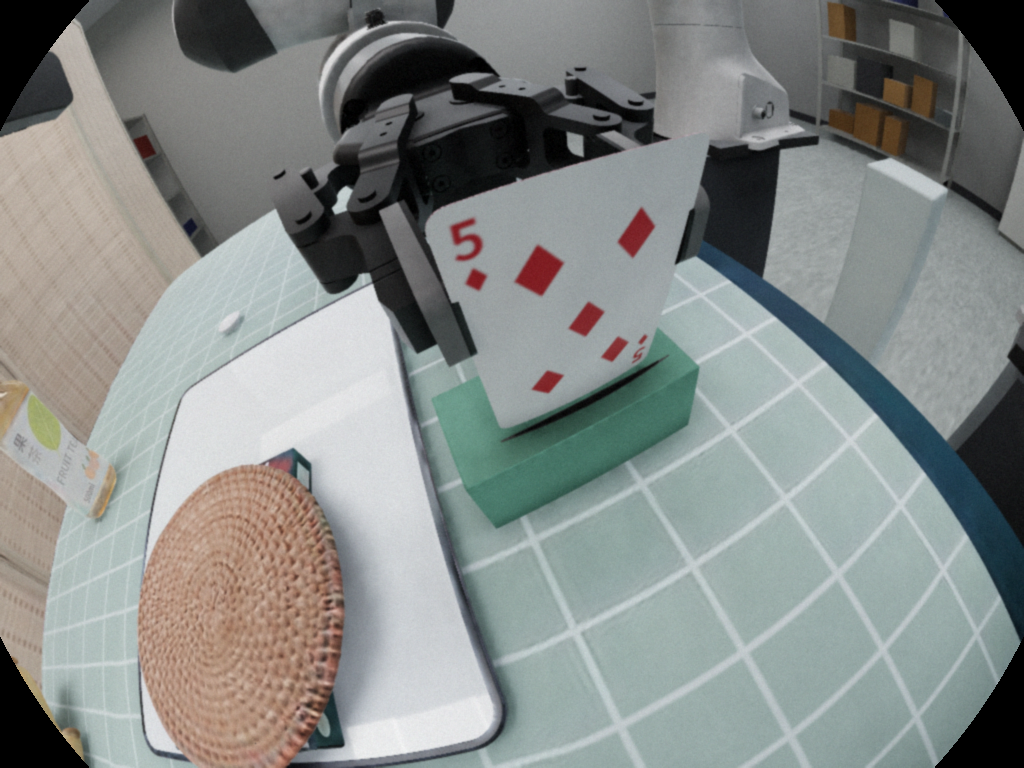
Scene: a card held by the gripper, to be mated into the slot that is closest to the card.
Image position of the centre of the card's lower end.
(578, 394)
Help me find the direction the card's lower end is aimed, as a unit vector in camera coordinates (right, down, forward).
[0.11, 0.45, 0.89]
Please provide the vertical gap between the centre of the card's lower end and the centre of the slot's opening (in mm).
2 mm
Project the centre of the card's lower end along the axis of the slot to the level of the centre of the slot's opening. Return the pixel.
(579, 399)
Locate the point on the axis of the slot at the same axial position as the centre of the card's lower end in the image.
(592, 395)
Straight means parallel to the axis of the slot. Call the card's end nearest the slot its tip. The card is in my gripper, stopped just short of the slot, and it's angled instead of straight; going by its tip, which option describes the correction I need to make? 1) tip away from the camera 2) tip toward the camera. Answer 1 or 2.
2
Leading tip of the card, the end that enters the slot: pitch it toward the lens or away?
Toward the lens
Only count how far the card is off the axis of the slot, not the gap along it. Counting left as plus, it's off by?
4 mm
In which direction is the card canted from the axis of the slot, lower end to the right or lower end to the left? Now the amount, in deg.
Left, 6.7 degrees
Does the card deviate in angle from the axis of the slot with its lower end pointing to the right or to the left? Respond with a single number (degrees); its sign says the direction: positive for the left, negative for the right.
6.7
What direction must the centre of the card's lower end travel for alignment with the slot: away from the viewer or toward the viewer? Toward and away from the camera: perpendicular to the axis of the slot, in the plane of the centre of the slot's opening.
Toward
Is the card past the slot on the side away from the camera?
Yes
